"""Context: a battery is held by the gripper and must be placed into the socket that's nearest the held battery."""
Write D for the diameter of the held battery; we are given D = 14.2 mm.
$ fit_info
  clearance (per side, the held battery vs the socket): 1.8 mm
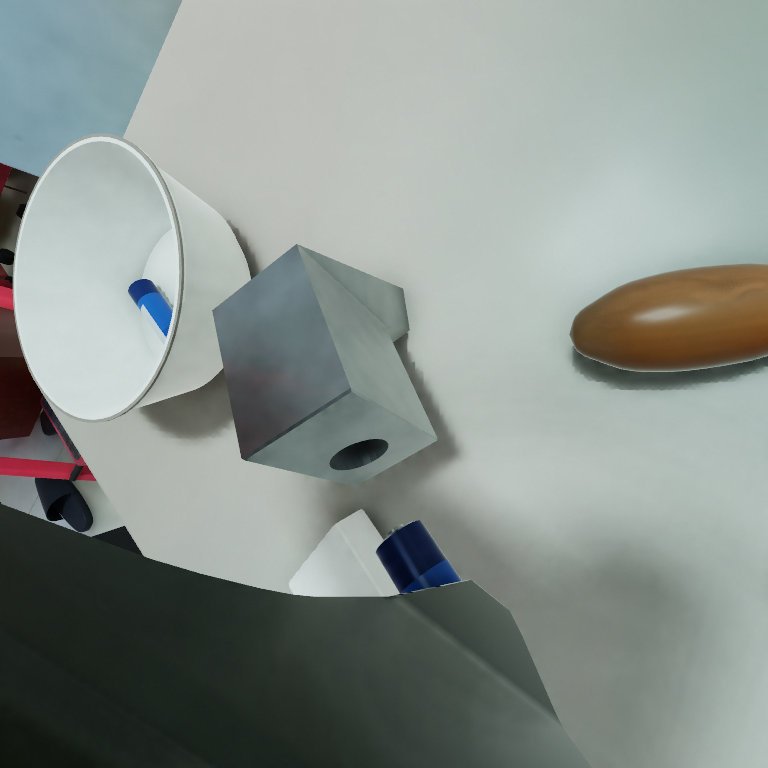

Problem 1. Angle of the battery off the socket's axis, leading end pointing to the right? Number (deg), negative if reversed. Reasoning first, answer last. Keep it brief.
Leading end at x=394, y=530
10 mm back along its center line: x=416, y=564
If it were straight, that would be at x=408, y=569
The difference has a component of 9.0 px to the right
At about 4.05 px/mm, that's 9.0 / 4.05 = 2.2 mm
Its rear end leans asin(2.2 / 10) = 13° that way, so its leading end points to the left
Answer: -13

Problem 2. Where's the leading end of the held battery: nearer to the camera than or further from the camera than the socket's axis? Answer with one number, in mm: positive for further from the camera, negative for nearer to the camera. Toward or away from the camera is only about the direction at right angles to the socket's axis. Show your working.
Leading end at x=394, y=530, socket at x=359, y=455
Gap along the axis ≈ 23.1 mm
Pushed straight in, it lands at x=366, y=452
Its miss has a component of 0.3 px nearer to the camera
Scale that way ≈ 1.35 px/mm
Offset = 0.3 / 1.35 = 0.2 mm
Answer: -0.2
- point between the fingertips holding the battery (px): x=431, y=604
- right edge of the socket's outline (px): x=388, y=444
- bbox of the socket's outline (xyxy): [329, 438, 388, 470]
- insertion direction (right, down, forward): [-0.34, -0.80, 0.50]
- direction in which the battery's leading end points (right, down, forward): [-0.54, -0.70, 0.47]
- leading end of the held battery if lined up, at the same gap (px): x=387, y=533
